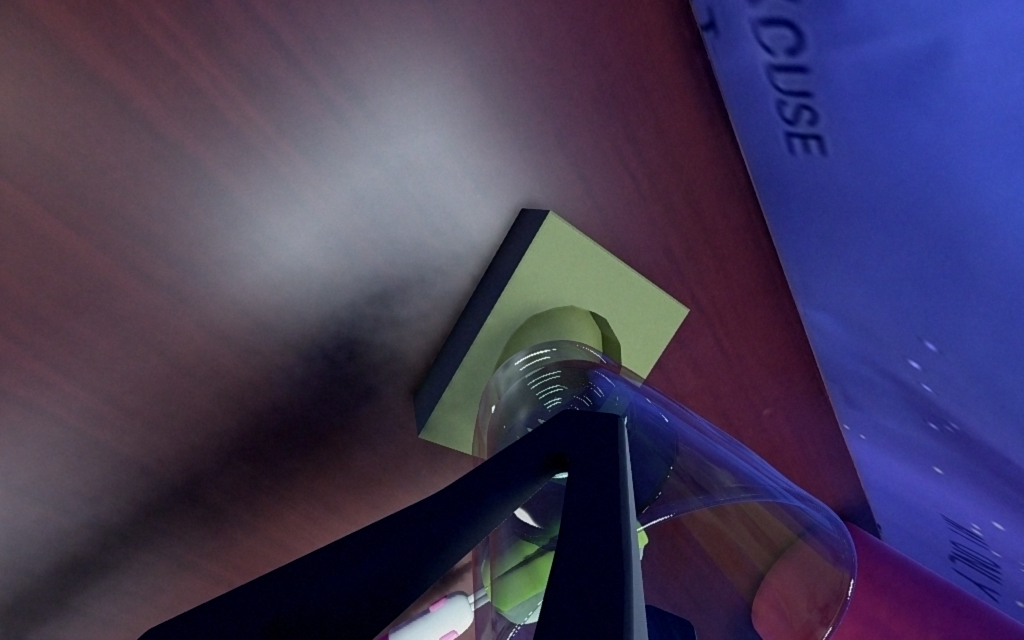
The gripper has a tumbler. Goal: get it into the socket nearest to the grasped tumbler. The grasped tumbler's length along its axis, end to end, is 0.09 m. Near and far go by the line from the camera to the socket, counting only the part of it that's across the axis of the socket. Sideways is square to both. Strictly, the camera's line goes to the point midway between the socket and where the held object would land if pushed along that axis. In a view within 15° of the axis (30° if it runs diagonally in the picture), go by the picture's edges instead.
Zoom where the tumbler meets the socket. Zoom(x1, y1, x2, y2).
zoom(320, 90, 870, 640)
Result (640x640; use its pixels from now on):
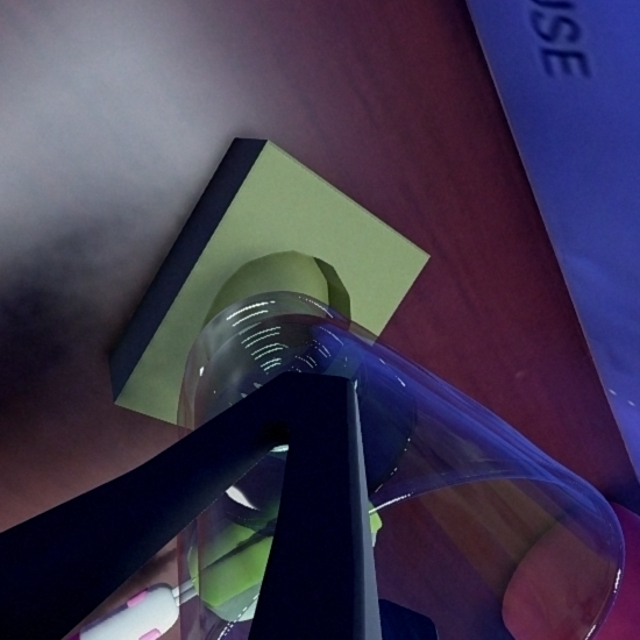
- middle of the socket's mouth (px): (280, 327)
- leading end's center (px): (268, 367)
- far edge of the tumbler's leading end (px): (313, 415)
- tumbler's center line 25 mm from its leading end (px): (292, 412)
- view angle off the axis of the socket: 36°
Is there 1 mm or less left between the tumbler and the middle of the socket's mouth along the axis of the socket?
no
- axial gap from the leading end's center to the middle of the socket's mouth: 27 mm
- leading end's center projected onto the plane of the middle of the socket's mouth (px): (243, 335)
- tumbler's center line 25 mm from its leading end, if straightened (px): (301, 408)
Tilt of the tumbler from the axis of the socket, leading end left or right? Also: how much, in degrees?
6° right
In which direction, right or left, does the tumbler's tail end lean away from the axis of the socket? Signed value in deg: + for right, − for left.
-6
